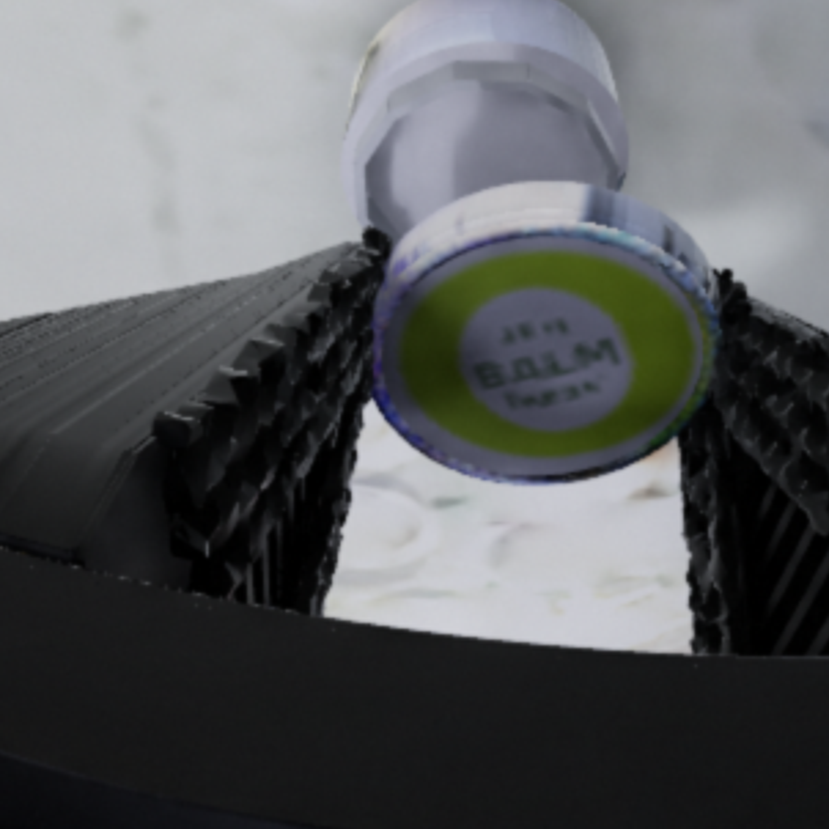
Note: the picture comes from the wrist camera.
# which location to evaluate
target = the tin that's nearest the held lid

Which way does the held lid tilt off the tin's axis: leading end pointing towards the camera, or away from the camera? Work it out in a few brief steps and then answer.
If it were straight, the held lid would be seen about 47° from end-on
It's seen about 40° from end-on
Its tail end leans 47 - 40 = 7° towards the camera, so its leading end points away from the camera
Final answer: Away

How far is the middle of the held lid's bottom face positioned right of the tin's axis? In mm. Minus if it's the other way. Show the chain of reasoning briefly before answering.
Leading end at [542, 332], tin at [486, 194]
Gap along the axis ≈ 21.7 mm
Pushed straight on, it lands at [529, 214]
Its miss has a component of 41.9 px right
Scale that way ≈ 7.53 px/mm
Offset = 41.9 / 7.53 = 5.6 mm
Final answer: 5.6

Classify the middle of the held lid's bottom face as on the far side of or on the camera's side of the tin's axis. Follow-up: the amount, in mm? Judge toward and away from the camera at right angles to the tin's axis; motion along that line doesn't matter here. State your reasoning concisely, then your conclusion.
Leading end at [542, 332], tin at [486, 194]
Gap along the axis ≈ 21.7 mm
Pushed straight on, it lands at [529, 214]
Its miss has a component of 23.9 px away from the camera
Scale that way ≈ 5.88 px/mm
Offset = 23.9 / 5.88 = 4.1 mm
Final answer: Far side, 4.1 mm

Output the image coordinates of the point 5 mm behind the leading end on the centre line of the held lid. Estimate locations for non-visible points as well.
[541, 360]

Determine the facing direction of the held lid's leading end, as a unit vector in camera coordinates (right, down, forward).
[0.05, -0.56, 0.83]

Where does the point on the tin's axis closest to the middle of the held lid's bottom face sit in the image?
[492, 311]

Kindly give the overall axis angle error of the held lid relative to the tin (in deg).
9 degrees
